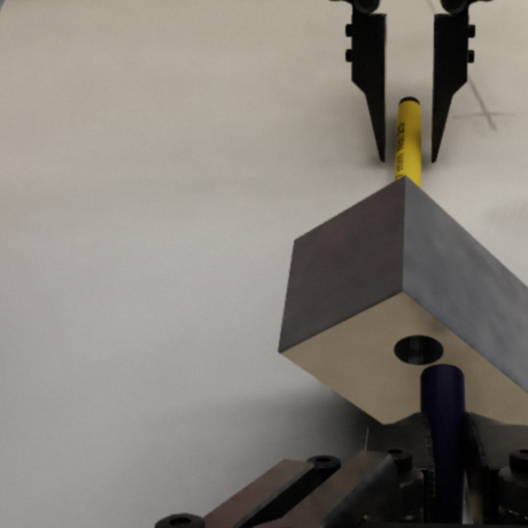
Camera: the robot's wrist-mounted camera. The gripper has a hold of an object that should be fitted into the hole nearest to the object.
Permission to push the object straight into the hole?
No. Tilt the object's tail end 9° toward the viewer, pivoting on its leading end. Shift the object 6.1 mm to the left and 3.7 mm away from the viewer. Then guide it straight in.
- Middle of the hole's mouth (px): x=418, y=350
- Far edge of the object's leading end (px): x=442, y=383
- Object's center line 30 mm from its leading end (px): x=444, y=490
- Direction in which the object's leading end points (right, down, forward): [0.04, -0.80, 0.60]
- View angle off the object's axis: 64°
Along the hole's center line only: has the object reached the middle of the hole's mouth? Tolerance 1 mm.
No
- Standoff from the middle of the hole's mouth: 9.7 mm
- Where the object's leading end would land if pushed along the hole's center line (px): x=442, y=342
